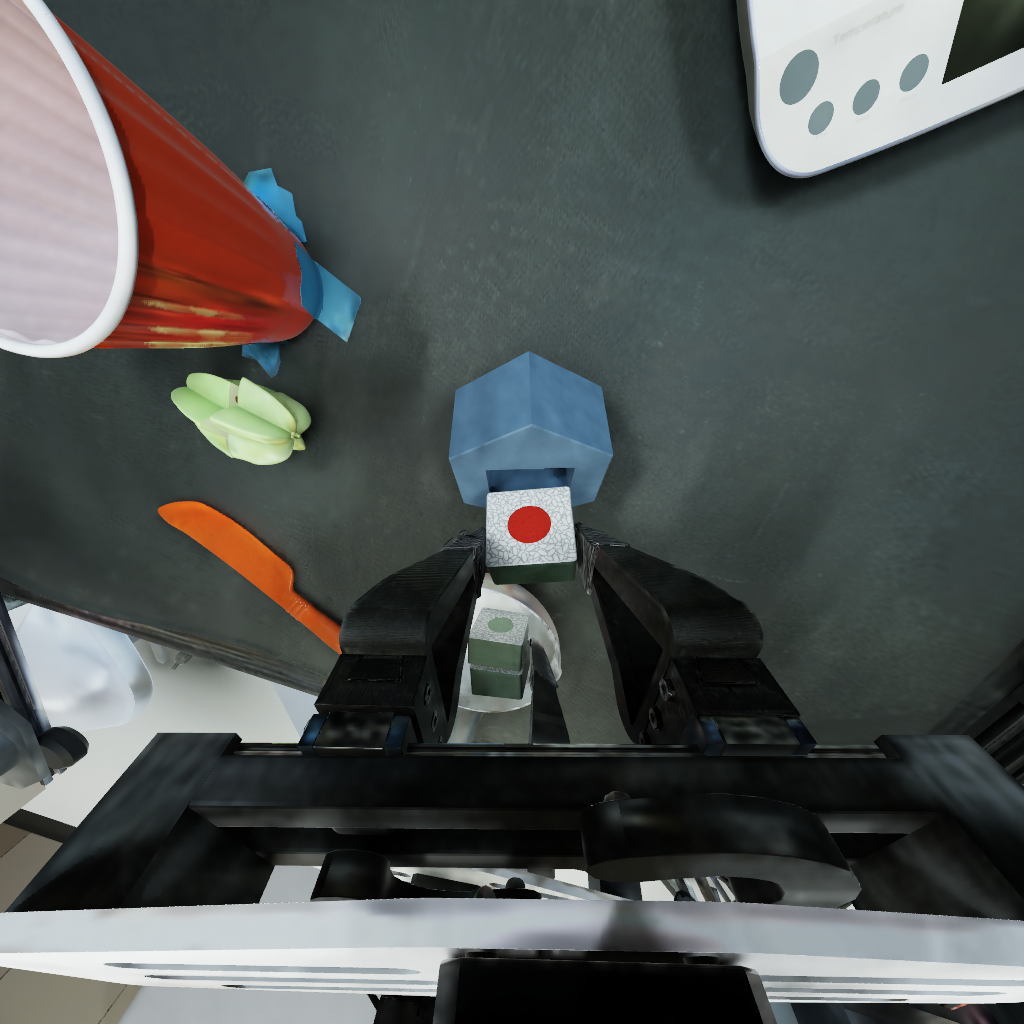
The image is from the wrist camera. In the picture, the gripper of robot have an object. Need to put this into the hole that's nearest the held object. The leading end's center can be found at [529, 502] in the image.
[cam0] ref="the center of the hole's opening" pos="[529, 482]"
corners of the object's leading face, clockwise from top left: [486, 491], [569, 485], [568, 512], [494, 517]
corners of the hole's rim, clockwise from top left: [485, 469], [575, 467], [568, 494], [490, 495]
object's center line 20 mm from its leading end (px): [530, 539]
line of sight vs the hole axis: 58°
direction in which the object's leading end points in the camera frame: [0.01, -0.83, 0.56]
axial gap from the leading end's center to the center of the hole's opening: 8.0 mm
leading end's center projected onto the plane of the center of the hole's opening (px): [529, 488]
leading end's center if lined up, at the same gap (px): [529, 497]
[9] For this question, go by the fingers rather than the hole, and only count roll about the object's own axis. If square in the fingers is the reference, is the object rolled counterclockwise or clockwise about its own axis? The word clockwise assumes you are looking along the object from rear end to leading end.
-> counterclockwise
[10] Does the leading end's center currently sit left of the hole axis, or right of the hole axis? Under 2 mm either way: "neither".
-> neither
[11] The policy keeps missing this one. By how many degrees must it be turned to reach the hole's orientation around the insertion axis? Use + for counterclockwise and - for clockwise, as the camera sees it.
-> -5°
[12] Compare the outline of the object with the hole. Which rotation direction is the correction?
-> Clockwise
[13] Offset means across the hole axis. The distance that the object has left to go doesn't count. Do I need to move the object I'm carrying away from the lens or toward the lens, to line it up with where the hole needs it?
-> I need to move it toward the lens.
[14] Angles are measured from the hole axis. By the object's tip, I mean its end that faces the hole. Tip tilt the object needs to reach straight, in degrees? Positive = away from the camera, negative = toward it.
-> -7°
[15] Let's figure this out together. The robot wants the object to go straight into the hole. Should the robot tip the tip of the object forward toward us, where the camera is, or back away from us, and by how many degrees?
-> Forward toward us, 7 degrees.
